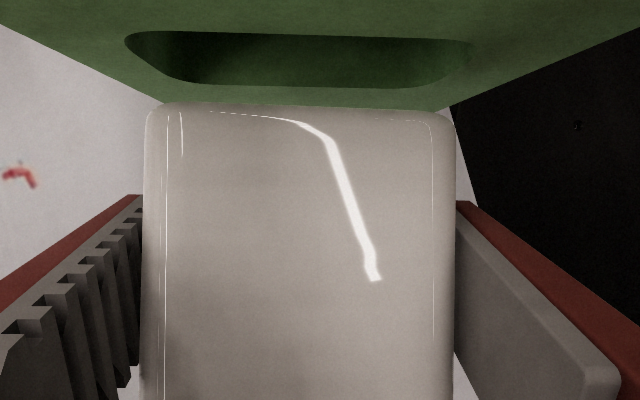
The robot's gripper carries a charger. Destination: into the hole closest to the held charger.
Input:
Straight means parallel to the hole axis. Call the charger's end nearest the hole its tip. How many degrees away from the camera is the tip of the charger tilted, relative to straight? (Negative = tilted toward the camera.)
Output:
6°
